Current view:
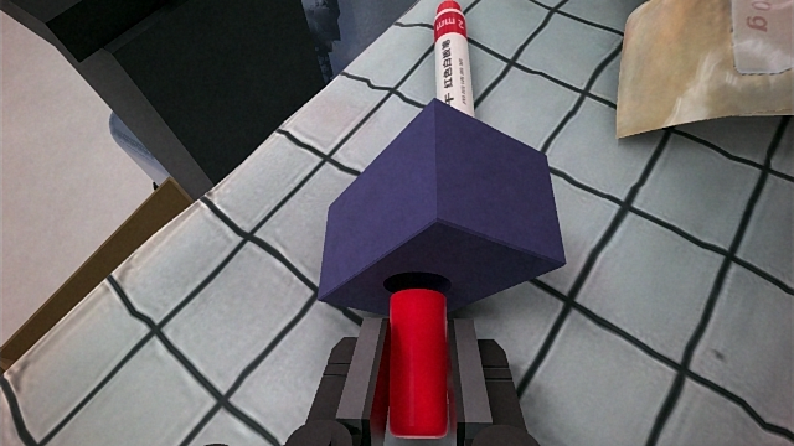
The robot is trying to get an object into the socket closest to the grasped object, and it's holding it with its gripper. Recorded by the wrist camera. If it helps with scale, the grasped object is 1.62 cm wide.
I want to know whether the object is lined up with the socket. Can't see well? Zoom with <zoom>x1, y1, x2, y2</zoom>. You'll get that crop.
<zoom>310, 216, 540, 446</zoom>
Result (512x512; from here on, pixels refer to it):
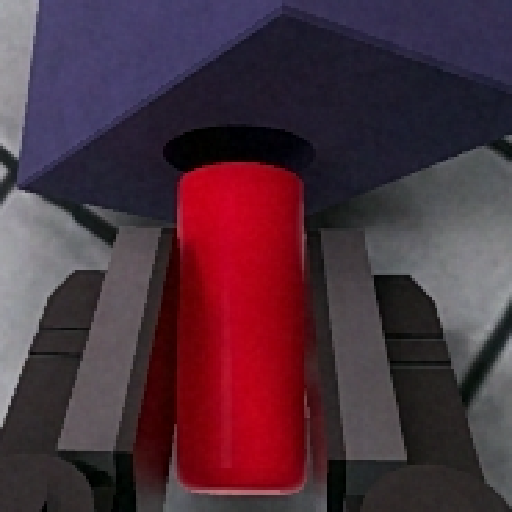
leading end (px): (240, 183)
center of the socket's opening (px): (239, 155)
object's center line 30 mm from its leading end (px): (241, 429)
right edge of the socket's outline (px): (316, 155)
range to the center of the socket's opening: 12.3 cm
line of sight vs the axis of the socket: 68.6°
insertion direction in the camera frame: [0.03, -0.87, 0.49]
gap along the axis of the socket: 1.3 mm
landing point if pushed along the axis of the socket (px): (240, 174)
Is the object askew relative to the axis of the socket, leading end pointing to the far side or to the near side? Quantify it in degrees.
0.0°
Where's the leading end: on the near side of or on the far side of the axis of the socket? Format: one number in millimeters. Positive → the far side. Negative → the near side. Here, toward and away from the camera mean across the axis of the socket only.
7.1
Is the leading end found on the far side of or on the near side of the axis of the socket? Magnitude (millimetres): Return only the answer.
far side, 7.1 mm
